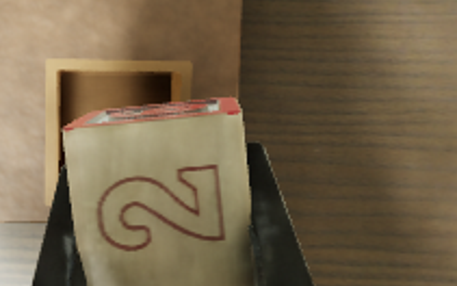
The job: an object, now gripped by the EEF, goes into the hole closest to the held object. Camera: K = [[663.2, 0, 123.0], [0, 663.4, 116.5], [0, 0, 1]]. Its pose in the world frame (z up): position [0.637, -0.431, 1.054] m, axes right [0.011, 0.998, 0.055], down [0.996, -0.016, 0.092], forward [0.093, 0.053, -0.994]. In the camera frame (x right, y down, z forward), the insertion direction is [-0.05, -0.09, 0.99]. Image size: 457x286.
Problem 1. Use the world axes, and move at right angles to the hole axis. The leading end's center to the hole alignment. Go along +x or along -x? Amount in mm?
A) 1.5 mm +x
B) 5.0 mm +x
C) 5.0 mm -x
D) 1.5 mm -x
C

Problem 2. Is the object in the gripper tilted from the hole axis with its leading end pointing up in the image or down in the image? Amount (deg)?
up, 0.8 deg

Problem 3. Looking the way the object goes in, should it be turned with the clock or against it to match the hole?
With it

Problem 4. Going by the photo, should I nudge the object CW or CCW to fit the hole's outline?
Nudge it 7.6° CW.

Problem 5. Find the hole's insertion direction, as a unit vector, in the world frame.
[0.00, 0.00, -1.00]

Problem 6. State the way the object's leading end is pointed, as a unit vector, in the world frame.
[-0.01, 0.18, -0.98]

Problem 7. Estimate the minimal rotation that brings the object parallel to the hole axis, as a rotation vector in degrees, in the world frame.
[-10, -1, 0]

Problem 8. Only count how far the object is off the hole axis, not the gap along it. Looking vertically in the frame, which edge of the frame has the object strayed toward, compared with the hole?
The bottom edge

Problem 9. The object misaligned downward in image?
Yes

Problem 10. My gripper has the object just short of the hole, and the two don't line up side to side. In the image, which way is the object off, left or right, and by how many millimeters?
Right, 9.1 mm

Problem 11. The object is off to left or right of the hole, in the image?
Right

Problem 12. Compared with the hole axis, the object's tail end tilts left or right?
left

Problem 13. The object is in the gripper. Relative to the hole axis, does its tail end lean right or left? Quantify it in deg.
left, 10.4 deg
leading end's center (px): [169, 176]
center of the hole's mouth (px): [118, 133]
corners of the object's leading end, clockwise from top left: [92, 110], [233, 96], [247, 242], [109, 252]
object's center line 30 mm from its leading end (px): [158, 211]
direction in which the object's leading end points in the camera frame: [0.13, -0.11, 0.99]

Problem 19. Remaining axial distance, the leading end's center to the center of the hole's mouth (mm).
Can't tell exactly when looking along the axis: probably 28 to 46 mm. A look from the side would settle it.
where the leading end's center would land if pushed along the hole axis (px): [153, 152]
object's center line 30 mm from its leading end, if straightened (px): [192, 209]
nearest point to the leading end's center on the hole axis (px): [125, 152]
